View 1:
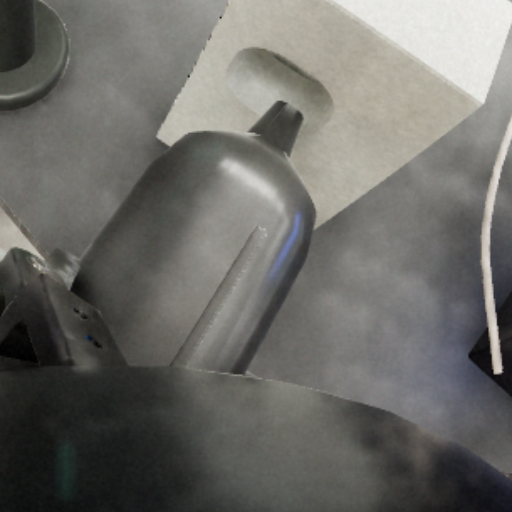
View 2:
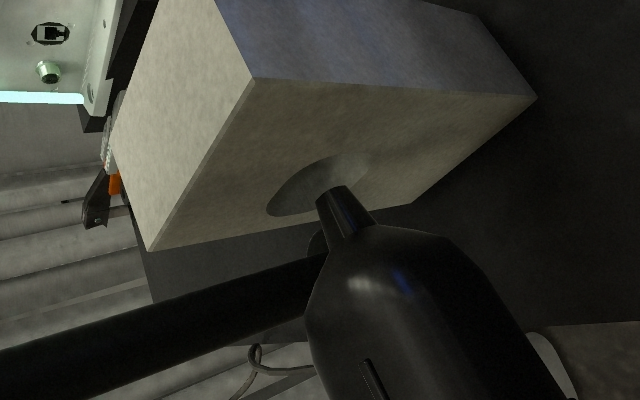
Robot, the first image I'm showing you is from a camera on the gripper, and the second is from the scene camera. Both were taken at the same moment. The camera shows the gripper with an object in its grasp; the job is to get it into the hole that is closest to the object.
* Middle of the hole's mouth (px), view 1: (278, 92)
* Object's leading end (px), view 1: (287, 113)
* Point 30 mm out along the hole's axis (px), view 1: (227, 173)
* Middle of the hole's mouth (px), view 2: (320, 186)
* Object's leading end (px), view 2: (330, 195)
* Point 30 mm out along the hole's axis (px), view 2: (367, 279)
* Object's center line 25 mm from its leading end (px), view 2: (374, 275)
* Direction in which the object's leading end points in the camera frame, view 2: [-0.44, -0.84, 0.32]
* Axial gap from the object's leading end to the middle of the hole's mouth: 0.0058 m
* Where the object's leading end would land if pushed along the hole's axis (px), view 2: (321, 177)
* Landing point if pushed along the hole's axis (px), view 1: (296, 98)
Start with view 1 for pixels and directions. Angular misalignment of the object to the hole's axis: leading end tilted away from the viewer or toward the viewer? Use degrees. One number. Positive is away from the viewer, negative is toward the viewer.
-1
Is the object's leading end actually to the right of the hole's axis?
Yes
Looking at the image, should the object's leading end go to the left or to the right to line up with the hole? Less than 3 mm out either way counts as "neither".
Left
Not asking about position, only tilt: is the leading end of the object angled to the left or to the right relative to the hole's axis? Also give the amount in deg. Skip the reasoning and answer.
0°
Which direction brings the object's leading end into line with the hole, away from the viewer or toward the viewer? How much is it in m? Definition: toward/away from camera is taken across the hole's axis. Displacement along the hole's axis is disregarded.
0.0023 m away
